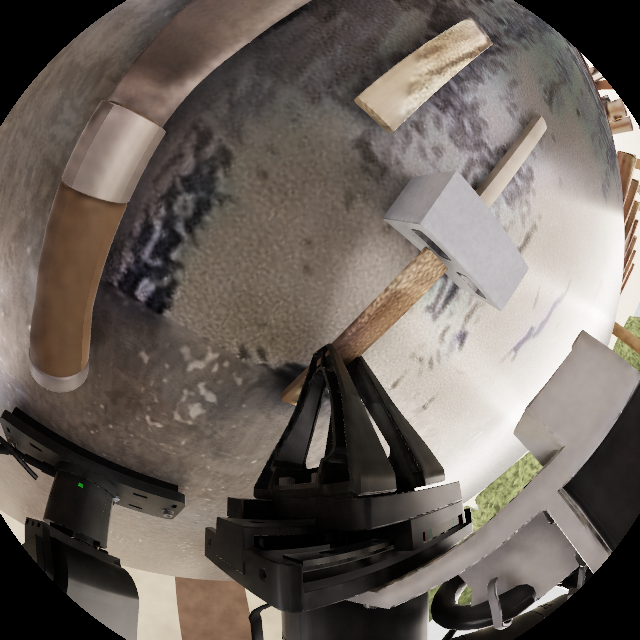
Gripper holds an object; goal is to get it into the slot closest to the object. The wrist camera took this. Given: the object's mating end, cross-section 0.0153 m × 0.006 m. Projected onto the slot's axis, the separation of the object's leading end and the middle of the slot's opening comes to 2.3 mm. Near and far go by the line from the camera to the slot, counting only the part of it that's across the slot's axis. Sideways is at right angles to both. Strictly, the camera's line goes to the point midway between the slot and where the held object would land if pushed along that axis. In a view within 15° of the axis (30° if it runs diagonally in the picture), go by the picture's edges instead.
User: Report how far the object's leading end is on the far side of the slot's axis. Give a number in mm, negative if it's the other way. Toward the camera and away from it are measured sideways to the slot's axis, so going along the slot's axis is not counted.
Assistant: 4.6
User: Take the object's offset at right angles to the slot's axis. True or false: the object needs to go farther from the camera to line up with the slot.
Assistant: False
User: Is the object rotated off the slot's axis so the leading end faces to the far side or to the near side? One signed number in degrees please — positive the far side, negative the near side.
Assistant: -9
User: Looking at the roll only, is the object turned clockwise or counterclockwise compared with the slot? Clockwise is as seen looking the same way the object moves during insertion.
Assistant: clockwise
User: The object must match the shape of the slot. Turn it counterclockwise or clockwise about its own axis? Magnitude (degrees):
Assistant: counterclockwise, 9°
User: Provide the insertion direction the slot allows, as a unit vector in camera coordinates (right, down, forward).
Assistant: [0.56, -0.78, -0.28]
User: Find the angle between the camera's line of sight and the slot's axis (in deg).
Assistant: 78°
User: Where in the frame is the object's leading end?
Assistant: x=437, y=257
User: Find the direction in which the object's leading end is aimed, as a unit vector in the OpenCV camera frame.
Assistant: [0.60, -0.67, -0.45]
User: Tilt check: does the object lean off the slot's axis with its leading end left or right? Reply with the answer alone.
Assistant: right
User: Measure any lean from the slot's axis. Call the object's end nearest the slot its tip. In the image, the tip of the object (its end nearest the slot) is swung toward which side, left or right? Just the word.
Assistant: right
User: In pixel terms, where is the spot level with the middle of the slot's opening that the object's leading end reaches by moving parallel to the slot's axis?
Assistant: x=440, y=253
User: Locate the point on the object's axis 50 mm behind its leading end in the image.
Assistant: x=363, y=333
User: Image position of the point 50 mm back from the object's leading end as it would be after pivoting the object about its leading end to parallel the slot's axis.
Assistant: x=370, y=347
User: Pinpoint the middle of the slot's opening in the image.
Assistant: x=432, y=244
